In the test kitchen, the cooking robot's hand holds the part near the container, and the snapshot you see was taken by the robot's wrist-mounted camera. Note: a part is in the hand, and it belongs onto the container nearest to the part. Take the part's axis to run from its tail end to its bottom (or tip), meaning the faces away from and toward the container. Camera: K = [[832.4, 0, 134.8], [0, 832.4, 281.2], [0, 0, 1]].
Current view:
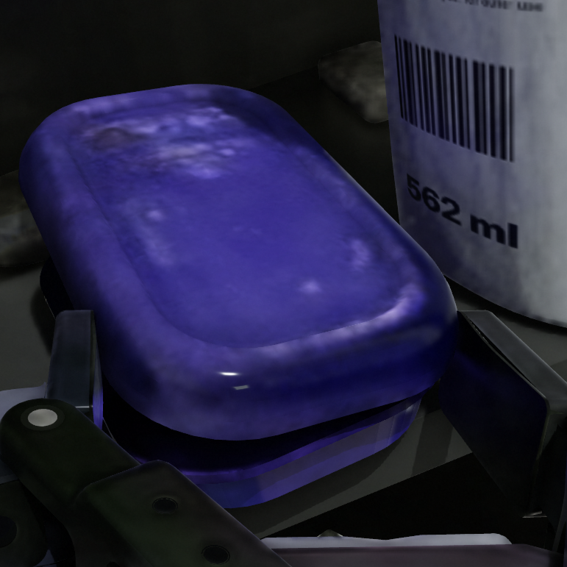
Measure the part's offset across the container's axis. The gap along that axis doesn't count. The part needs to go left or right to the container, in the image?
Left
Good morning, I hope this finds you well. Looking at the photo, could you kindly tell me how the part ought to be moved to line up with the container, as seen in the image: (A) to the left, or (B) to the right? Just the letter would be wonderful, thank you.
A
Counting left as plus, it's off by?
-3.2 mm
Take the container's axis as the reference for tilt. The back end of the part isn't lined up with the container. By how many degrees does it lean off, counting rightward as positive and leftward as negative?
+14°
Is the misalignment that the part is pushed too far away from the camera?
No
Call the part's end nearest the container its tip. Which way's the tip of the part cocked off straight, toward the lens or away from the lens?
Away
